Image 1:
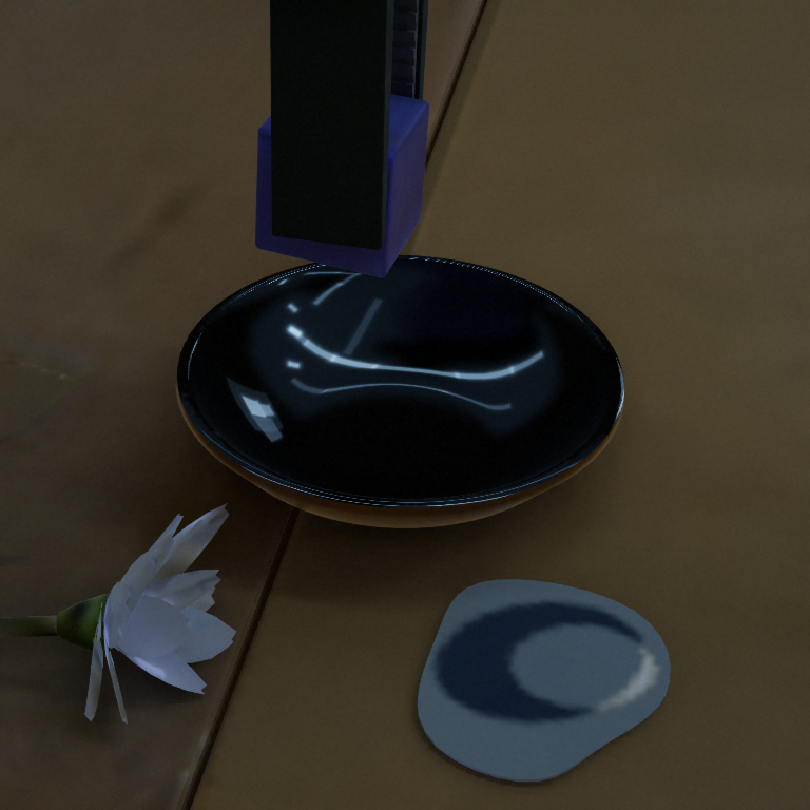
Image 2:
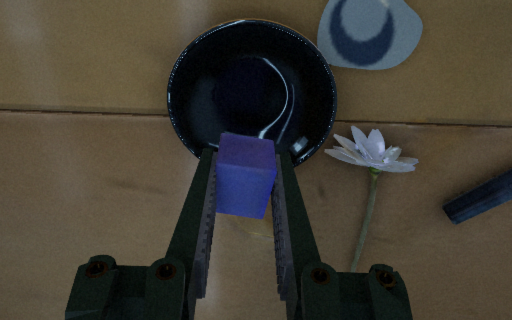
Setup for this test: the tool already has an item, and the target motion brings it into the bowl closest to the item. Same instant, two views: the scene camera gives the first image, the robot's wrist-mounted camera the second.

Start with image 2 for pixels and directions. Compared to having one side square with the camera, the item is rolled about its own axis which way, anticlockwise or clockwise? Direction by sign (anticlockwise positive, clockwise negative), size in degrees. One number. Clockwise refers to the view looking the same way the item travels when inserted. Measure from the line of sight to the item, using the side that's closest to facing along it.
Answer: -9
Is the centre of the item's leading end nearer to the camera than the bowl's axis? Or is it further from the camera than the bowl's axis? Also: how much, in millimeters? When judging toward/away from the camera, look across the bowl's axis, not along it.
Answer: further, 15.6 mm
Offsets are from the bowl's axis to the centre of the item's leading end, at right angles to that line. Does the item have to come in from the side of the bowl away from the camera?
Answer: Yes
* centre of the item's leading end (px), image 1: x=341, y=235
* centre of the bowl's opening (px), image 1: x=401, y=369
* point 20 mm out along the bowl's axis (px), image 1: x=406, y=294
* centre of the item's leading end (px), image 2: x=242, y=158
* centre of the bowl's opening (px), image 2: x=252, y=109
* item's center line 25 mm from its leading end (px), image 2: x=241, y=186
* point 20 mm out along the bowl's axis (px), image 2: x=253, y=125
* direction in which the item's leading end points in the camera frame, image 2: [-0.01, -0.54, 0.84]
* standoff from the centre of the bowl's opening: 29.4 mm
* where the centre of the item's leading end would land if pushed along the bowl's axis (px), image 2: x=242, y=133
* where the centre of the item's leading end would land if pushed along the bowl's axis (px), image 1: x=336, y=346
